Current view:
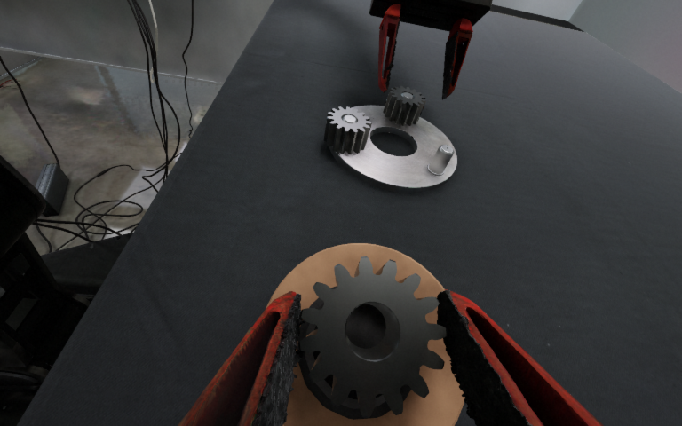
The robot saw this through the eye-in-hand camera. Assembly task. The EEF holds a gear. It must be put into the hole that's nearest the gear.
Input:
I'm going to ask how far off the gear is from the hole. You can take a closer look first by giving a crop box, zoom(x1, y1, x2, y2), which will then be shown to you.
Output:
zoom(240, 196, 470, 426)
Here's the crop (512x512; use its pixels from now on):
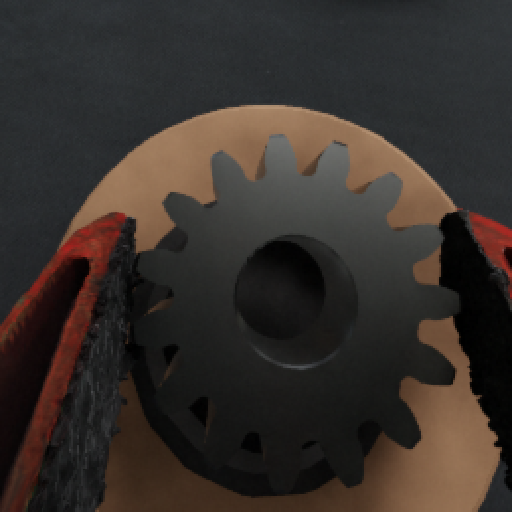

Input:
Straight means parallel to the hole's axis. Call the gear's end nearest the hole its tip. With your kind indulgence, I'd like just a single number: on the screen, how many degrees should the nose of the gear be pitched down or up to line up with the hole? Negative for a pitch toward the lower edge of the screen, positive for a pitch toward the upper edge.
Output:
-4.0°

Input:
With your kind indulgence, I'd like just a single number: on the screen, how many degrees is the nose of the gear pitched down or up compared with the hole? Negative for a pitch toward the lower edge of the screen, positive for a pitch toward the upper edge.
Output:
+4.0°

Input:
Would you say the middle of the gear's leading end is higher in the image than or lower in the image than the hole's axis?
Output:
higher

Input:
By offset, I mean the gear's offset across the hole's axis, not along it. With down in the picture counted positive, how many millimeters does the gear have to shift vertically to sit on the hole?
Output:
6.8 mm

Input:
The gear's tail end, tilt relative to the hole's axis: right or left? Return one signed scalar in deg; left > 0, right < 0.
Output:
-7.0
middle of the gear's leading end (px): (279, 288)
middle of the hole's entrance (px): (262, 330)
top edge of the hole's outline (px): (260, 206)
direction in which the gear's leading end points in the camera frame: [0.00, 0.32, 0.95]
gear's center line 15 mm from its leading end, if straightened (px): (275, 286)
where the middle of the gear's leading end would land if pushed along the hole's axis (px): (281, 289)
